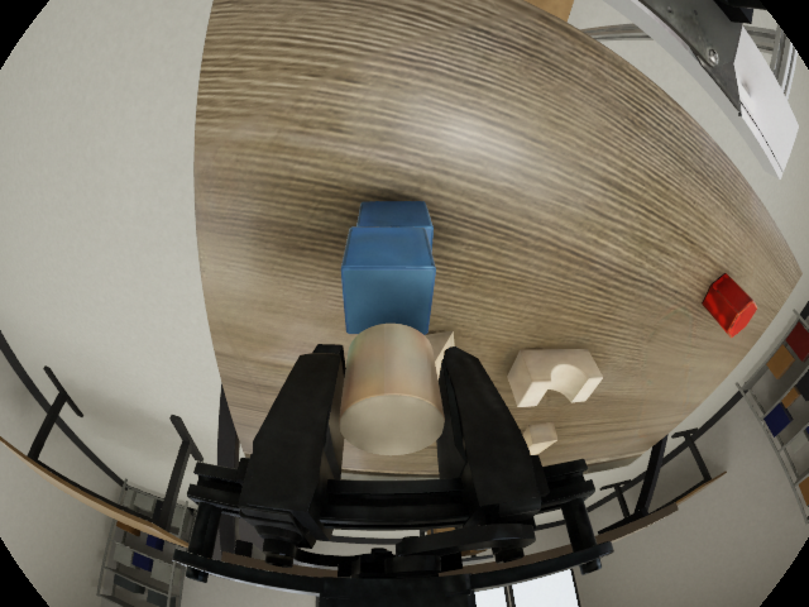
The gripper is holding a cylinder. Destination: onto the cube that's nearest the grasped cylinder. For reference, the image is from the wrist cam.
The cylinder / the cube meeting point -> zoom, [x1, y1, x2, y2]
[290, 230, 550, 490]
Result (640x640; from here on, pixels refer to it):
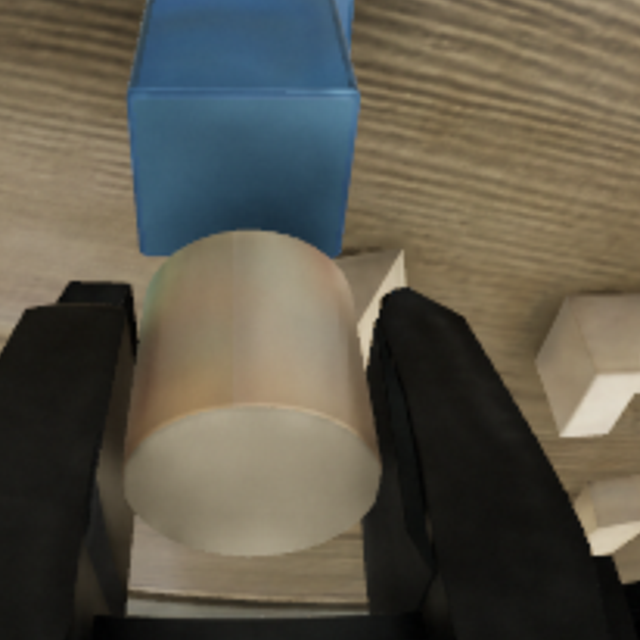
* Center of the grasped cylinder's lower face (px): (248, 313)
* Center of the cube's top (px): (241, 183)
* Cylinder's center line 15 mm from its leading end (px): (250, 394)
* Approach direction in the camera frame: [-0.05, -0.62, 0.78]
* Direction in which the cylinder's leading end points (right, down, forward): [-0.04, -0.53, 0.85]
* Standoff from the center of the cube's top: 9.0 mm
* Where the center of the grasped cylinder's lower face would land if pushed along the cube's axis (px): (247, 267)
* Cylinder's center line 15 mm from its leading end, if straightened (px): (251, 402)
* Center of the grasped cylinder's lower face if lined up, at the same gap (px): (242, 228)
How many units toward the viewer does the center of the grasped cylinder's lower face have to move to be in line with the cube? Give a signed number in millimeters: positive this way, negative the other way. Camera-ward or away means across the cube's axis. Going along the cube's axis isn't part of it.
15.5
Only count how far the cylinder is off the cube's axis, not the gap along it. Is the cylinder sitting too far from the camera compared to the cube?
Yes
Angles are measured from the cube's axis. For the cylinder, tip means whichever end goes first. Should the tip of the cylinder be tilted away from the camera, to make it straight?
No
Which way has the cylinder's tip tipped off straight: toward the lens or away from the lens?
Away from the lens, by 6°.
